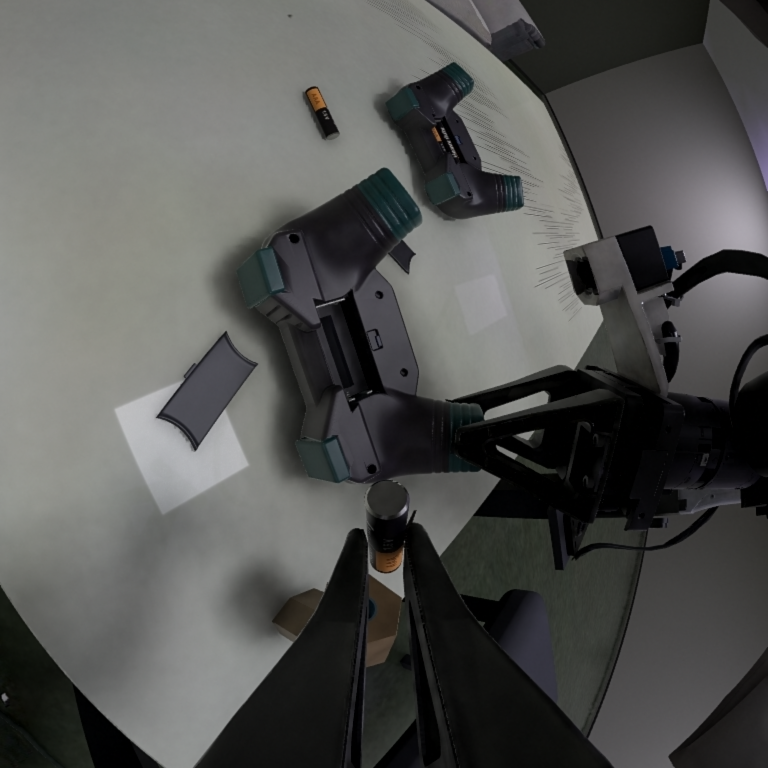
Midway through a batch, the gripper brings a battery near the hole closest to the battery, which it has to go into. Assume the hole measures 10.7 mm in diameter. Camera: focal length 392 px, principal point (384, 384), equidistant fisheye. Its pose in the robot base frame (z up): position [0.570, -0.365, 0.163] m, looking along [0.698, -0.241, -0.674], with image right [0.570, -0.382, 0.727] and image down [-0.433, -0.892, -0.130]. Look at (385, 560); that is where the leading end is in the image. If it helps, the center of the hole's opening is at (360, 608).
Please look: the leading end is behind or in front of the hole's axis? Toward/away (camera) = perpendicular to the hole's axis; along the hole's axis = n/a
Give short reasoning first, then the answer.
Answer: Leading end at (385, 560), hole at (360, 608)
Gap along the axis ≈ 31.0 mm
Pushed straight in, it lands at (373, 604)
Its miss has a component of 6.9 px away from the viewer
Scale that way ≈ 2.25 px/mm
Offset = 6.9 / 2.25 = 3.1 mm
Final answer: behind
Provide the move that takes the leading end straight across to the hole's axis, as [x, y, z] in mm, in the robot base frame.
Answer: [-4.6, 2.0, -2.1]
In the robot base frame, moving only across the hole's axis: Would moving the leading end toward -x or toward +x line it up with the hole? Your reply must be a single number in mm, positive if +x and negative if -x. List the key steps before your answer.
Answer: Move to the right ≈ -4.4 mm, along [0.41, -0.54, 0.74]
Move away from the viewer ≈ -3.1 mm, along [0.91, 0.14, -0.40]
x: -4.4 × 0.41 + -3.1 × 0.91 = -4.6 mm
Final answer: -4.6
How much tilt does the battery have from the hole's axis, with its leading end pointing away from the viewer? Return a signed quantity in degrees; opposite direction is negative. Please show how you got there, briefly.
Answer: If it were straight, the battery would be seen about 35° from end-on
It's seen about 18° from end-on
Its tail end leans 35 - 18 = 17° toward the viewer, so its leading end points away from the viewer
Final answer: +17
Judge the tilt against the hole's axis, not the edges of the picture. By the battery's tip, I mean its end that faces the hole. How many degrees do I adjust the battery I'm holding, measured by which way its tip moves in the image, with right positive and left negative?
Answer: -5°
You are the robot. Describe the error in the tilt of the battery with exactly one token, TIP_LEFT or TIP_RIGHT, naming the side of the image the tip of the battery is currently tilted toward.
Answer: TIP_RIGHT
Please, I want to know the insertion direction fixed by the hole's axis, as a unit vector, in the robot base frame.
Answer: [-0.11, -0.83, -0.54]
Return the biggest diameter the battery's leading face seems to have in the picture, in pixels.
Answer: 31
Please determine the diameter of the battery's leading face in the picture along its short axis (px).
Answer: 28
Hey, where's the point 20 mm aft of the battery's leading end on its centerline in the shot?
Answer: (386, 537)
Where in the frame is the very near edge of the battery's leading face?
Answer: (382, 574)
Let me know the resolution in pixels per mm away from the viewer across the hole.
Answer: 2.3
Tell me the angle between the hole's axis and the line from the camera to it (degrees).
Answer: 28
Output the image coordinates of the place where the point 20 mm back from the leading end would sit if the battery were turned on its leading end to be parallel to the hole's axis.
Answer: (395, 520)
